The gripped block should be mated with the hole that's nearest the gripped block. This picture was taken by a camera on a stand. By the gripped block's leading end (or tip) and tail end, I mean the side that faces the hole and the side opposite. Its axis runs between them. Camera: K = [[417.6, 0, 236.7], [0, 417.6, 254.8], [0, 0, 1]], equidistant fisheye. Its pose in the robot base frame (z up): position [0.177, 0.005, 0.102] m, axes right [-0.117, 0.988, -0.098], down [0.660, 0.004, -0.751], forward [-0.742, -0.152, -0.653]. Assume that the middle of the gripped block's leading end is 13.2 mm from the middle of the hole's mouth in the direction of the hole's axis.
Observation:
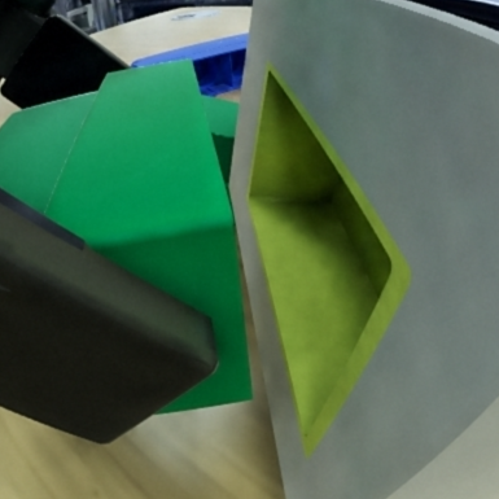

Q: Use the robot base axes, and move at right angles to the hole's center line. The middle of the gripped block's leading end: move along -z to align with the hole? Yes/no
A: Yes
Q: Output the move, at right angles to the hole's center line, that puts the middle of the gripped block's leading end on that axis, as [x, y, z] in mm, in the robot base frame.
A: [1.1, -0.7, -4.3]
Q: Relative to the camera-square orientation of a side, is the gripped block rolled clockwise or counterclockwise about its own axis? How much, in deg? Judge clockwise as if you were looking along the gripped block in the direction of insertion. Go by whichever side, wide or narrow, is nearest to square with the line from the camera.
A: Clockwise, 31 degrees
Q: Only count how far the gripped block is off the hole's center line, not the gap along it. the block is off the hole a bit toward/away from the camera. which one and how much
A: toward, 2 mm
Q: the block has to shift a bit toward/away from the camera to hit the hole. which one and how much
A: away, 2 mm
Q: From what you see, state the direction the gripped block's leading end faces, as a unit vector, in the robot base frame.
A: [-0.27, 0.96, -0.02]
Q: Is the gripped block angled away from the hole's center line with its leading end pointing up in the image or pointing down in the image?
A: Up
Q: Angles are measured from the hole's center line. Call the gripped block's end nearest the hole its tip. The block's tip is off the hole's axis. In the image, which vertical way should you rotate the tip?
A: Down
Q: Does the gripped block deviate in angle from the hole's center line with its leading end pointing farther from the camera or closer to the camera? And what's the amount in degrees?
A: Closer, 4 degrees
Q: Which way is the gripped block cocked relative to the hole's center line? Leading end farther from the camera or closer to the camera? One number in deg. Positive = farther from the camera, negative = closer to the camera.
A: -4
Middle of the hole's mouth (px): (286,215)
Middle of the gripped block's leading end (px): (214,188)
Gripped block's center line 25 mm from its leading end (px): (71,213)
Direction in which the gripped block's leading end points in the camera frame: [0.98, -0.16, 0.06]
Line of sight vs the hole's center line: 74 degrees
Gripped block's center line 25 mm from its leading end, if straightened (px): (66,185)
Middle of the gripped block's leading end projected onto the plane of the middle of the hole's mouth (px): (290,192)
